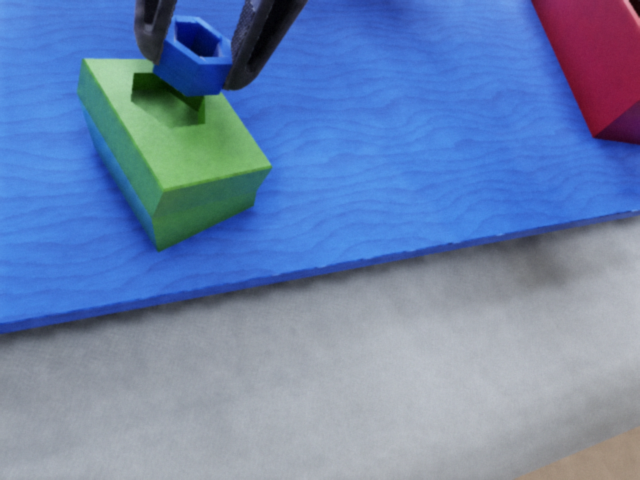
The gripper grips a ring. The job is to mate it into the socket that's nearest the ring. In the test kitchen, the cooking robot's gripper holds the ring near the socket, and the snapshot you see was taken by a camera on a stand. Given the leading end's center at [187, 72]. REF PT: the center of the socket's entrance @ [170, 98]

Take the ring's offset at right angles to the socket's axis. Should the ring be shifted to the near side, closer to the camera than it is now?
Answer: Yes
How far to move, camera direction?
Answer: 6.3 mm toward the camera.
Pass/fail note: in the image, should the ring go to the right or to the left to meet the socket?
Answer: To the left
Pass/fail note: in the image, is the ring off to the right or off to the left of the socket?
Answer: Off to the right
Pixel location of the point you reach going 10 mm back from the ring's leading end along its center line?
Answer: [197, 45]
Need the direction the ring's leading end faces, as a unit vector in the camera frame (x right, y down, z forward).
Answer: [-0.50, 0.52, 0.69]
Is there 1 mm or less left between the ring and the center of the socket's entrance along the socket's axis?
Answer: no
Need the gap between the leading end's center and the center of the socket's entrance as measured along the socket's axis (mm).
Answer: 7.1
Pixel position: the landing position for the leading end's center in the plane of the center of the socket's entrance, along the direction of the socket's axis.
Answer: [180, 89]
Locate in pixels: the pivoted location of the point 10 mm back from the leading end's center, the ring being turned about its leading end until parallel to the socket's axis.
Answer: [197, 45]
